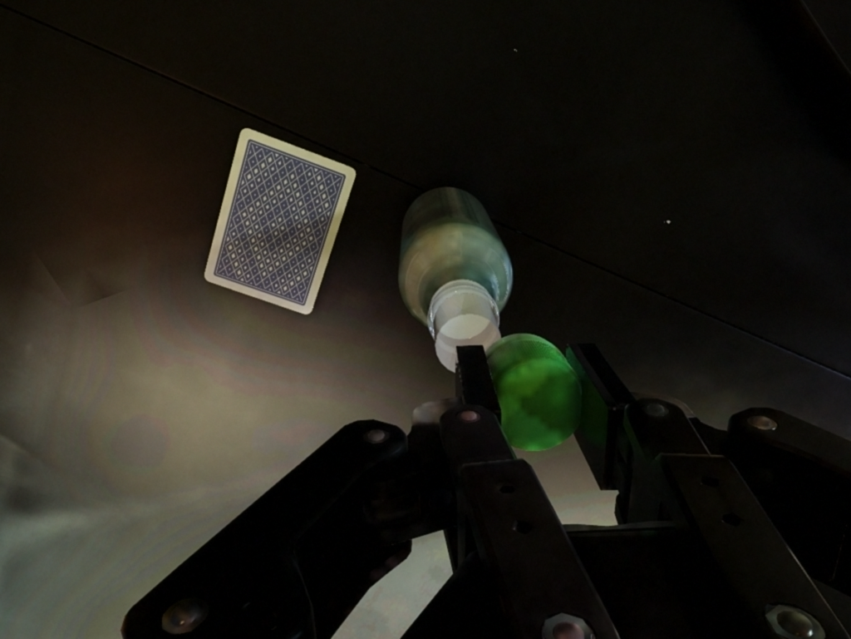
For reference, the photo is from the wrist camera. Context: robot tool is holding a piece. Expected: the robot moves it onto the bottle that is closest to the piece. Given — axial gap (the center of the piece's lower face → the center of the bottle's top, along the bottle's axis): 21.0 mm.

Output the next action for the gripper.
Tilt the piece's rear end 2.6° to the left and 6.6° further from the camera, pivoting on its leading end. Move the piece 12.5 mm to the left and 3.8 mm nearer to the camera. Then slide it straight on.
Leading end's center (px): (520, 375)
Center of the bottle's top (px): (468, 345)
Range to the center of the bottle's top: 19.5 cm
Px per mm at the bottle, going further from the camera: 2.9
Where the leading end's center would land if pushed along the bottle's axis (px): (509, 345)
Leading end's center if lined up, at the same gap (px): (474, 375)
